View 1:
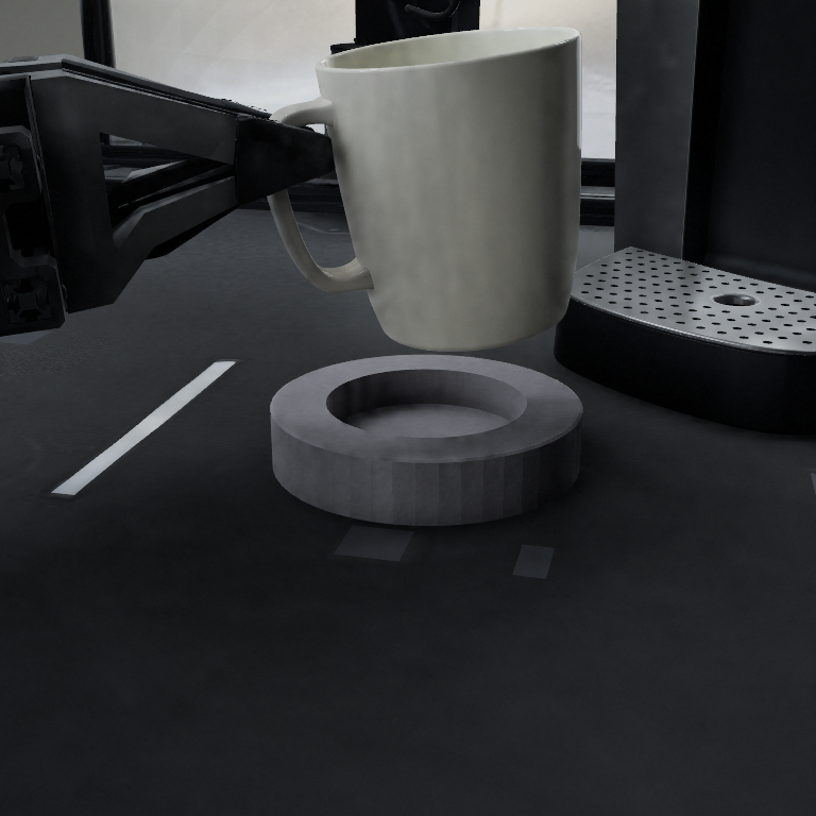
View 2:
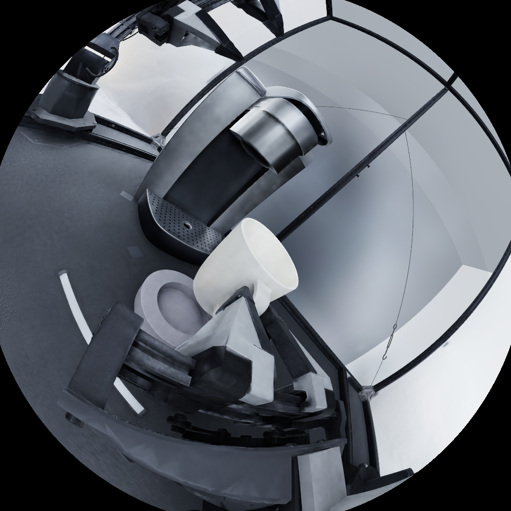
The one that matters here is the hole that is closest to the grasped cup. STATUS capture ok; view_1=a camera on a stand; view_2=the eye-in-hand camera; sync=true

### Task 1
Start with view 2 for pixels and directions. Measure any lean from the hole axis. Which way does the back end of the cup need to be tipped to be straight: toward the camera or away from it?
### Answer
The back end needs to be tipped away from the camera.
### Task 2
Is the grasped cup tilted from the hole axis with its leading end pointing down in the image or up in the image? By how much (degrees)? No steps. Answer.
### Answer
Up, 4°
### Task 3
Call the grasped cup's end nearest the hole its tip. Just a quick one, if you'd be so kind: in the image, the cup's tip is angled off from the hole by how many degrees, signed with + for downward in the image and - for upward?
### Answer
-4°
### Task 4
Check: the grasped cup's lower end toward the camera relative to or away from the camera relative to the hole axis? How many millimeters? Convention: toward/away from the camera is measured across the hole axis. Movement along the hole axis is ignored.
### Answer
Away, 16.7 mm
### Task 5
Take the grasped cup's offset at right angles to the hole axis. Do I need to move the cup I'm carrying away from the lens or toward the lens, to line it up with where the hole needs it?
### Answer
I need to move it toward the lens.
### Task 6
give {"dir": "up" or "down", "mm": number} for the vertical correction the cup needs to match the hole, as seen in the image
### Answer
{"dir": "up", "mm": 13.2}
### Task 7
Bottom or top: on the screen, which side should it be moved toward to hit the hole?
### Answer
top
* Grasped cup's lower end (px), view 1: [474, 320]
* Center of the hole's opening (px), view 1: [426, 400]
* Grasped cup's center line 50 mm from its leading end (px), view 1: [459, 169]
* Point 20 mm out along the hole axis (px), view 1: [426, 345]
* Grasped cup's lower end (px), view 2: [214, 294]
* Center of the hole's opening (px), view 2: [184, 306]
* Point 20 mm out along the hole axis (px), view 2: [193, 298]
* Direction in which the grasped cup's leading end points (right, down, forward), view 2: [-0.73, 0.56, 0.41]
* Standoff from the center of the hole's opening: 33.1 mm
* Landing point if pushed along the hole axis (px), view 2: [198, 308]
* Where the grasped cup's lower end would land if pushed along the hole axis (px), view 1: [472, 415]
